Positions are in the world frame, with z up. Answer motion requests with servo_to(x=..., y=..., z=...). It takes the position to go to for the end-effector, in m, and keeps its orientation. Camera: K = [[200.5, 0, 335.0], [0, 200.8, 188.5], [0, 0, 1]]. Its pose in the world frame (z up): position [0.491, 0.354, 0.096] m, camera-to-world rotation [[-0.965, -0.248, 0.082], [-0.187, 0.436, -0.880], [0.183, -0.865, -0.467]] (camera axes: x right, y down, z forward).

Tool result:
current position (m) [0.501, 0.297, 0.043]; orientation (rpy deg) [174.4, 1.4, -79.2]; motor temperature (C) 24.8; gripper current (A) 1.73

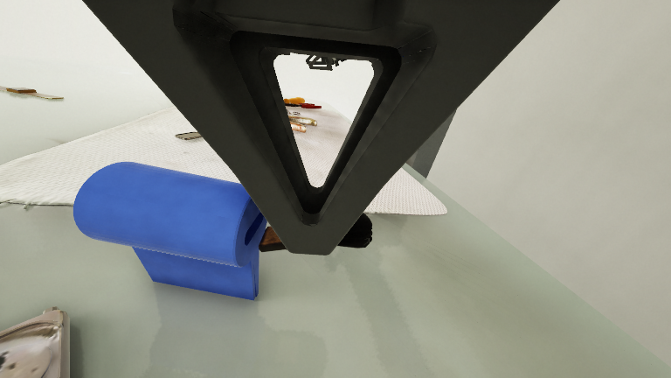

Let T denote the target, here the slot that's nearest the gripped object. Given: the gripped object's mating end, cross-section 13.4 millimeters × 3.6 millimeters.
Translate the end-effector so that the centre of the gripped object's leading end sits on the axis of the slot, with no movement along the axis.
servo_to(x=0.501, y=0.297, z=0.048)
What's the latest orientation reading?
[174.4, 1.4, -79.2]
